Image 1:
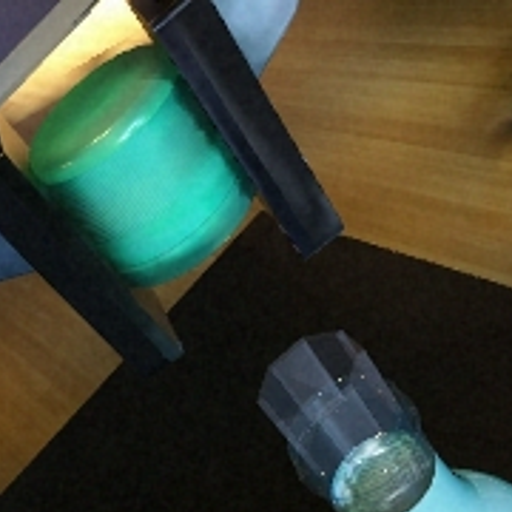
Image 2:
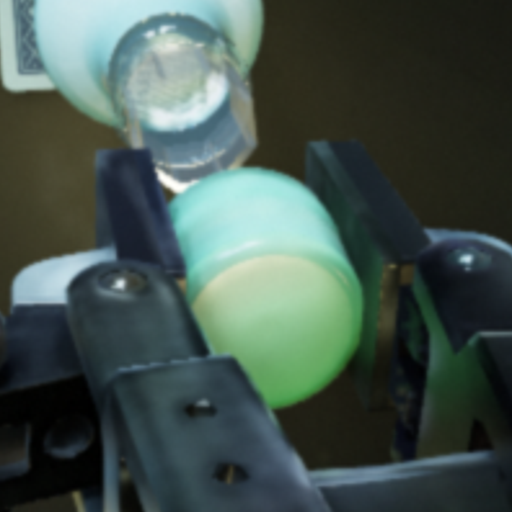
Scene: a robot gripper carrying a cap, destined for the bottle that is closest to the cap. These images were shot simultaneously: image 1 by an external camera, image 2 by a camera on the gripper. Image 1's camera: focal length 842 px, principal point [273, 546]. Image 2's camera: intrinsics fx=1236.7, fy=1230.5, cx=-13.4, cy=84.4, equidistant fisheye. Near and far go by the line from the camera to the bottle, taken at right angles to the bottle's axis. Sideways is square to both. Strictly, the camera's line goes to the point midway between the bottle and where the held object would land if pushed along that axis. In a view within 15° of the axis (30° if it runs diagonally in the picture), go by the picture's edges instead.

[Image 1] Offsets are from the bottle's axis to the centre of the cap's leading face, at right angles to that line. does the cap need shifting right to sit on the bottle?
yes
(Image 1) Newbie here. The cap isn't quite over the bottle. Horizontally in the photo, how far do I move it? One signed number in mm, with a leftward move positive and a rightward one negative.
-1.7 mm
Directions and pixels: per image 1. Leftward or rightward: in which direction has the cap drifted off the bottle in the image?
Leftward
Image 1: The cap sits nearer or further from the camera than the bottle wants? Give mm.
Further, 6.0 mm.
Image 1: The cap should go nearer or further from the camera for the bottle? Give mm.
Nearer, 6.0 mm.
